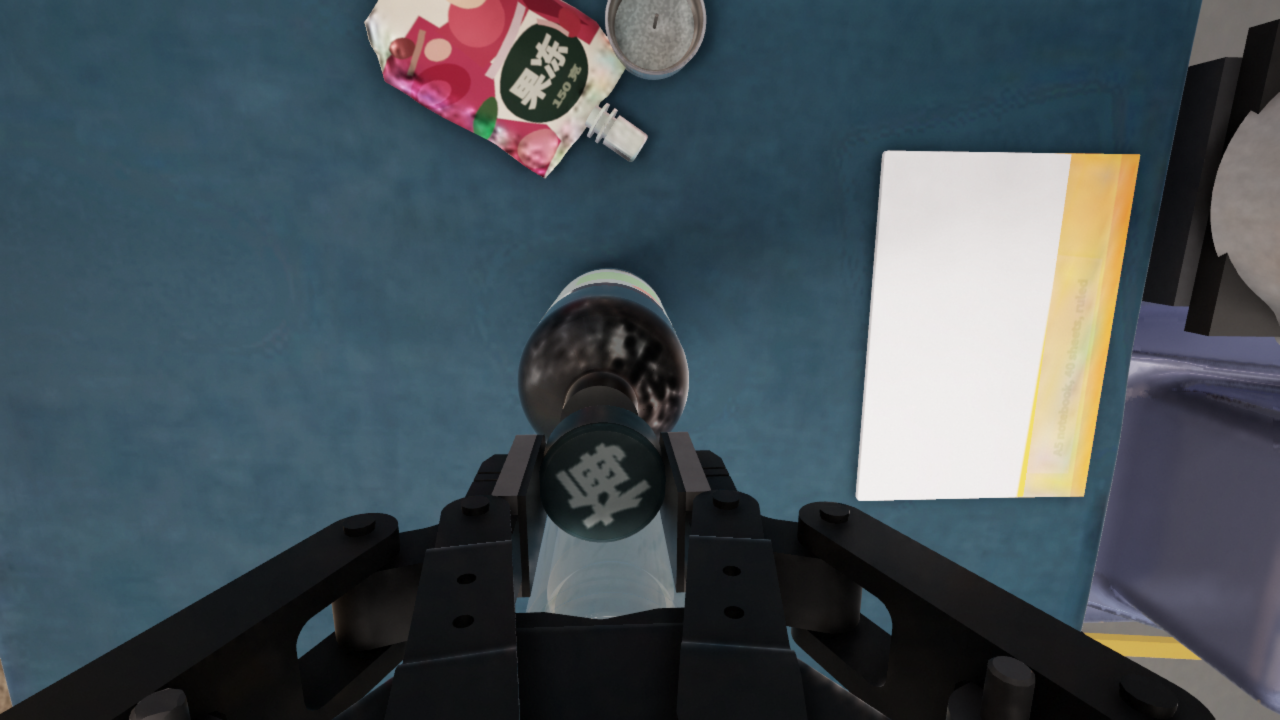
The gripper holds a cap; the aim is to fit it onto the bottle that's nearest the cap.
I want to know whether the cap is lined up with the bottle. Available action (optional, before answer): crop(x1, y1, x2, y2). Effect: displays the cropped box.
crop(520, 330, 720, 530)
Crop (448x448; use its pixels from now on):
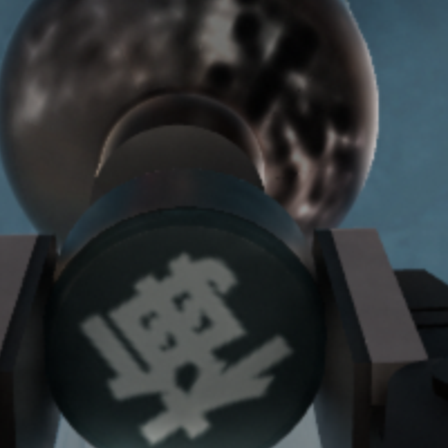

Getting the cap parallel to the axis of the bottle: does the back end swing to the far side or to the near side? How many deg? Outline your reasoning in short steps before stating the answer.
If it were straight, the cap would be seen about 22° from end-on
It's seen about 22° from end-on
Its back end leans 22 - 22 = 0°
Answer: 0°

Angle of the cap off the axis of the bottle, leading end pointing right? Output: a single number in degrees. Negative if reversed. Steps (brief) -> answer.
Leading end at (186, 293)
10 mm back along its center line: (185, 330)
If it were straight, that would be at (184, 330)
The difference has a component of 1.7 px right
At about 9.49 px/mm, that's 1.7 / 9.49 = 0.2 mm
Its back end leans asin(0.2 / 10) = 1° that way, so its leading end points left
Answer: -1
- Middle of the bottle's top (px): (178, 210)
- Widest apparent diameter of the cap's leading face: 265 px
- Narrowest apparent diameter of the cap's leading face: 246 px
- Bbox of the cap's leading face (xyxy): [52, 167, 317, 415]
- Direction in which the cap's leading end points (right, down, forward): [-0.05, -0.23, 0.97]
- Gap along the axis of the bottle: 33.2 mm
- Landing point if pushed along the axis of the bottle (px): (191, 199)
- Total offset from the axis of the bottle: 2.3 mm
